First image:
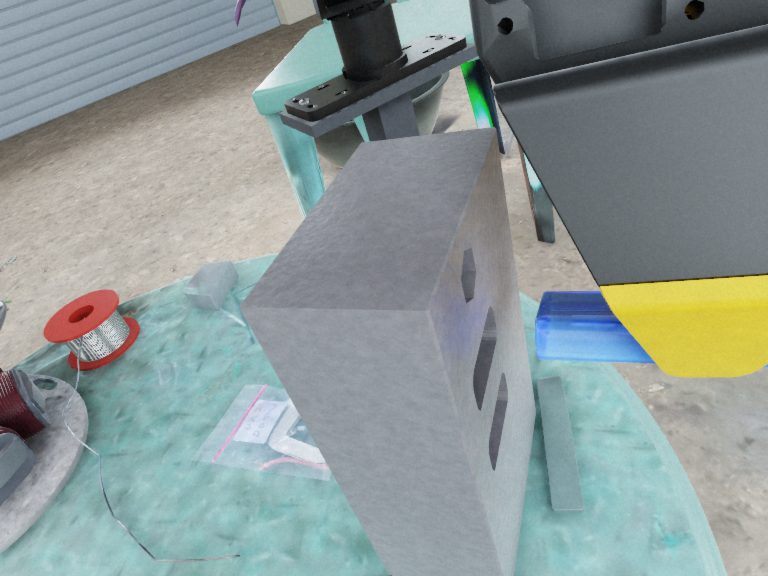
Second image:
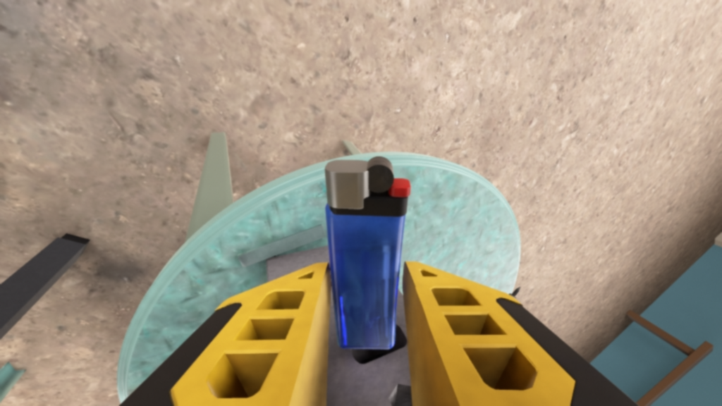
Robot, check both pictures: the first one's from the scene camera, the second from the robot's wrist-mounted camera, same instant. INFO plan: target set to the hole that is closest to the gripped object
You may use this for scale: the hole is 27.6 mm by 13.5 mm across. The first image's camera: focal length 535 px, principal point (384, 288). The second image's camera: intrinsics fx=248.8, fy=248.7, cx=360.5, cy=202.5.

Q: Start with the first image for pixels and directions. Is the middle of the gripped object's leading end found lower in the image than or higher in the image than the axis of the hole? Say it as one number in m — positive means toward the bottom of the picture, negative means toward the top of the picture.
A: -0.0084
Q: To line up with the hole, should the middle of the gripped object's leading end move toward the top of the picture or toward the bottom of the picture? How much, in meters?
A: 0.0084 m down
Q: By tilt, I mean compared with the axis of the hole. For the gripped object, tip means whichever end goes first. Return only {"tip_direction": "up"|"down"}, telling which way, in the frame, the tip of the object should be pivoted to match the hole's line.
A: {"tip_direction": "up"}
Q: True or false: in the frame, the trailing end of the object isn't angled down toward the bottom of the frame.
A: True
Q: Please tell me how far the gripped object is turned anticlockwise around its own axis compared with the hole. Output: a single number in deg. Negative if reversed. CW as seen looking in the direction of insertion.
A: -25
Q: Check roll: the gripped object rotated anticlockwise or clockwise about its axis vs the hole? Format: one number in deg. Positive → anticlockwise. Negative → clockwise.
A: -25
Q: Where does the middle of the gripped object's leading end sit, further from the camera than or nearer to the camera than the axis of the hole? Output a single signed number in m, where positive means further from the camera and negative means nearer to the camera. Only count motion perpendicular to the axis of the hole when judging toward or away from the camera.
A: 0.0032
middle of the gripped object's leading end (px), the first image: (539, 323)
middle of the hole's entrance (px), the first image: (485, 354)
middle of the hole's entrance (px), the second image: (378, 342)
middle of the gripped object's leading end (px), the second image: (366, 338)
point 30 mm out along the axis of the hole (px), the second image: (381, 298)
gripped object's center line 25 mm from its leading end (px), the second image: (366, 298)
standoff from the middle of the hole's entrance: 0.0126 m
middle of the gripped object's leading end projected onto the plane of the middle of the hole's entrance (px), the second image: (365, 355)
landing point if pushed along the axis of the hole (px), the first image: (489, 322)
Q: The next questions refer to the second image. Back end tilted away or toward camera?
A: toward
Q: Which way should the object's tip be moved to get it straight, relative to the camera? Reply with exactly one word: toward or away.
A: toward
